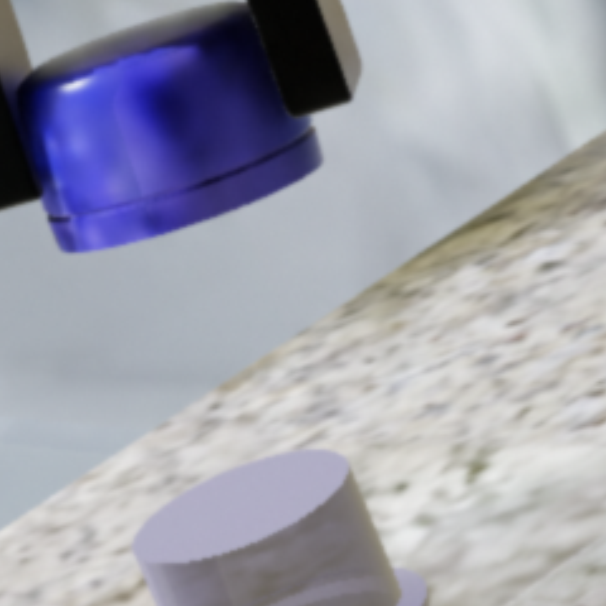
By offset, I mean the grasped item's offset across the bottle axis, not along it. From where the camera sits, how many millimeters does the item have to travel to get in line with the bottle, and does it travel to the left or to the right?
7.7 mm, to the left
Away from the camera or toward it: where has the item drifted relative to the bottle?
Toward it
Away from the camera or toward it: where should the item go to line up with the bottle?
Away from it
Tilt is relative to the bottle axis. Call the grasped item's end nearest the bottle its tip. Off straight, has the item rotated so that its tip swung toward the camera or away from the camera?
Toward the camera
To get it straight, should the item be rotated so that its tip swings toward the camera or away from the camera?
Away from the camera
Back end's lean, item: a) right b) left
a
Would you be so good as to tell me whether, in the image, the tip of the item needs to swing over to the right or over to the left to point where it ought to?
It needs to swing 4° over to the right.
